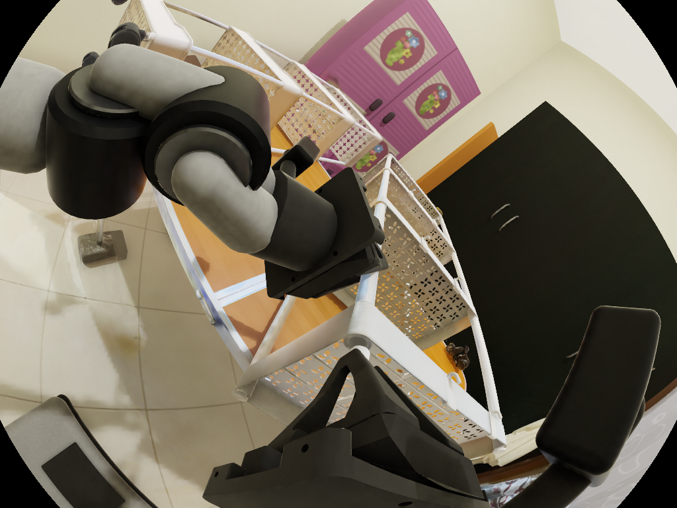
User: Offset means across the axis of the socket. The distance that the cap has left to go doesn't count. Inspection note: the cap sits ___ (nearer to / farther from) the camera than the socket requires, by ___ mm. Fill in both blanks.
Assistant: Farther from, 4 mm
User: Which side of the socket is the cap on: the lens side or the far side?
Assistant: the far side
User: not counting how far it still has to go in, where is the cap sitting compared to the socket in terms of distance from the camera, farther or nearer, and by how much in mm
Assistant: farther, 4 mm
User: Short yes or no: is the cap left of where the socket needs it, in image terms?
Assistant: No
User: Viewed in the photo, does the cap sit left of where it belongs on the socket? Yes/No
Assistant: No
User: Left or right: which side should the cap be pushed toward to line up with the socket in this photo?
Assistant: left
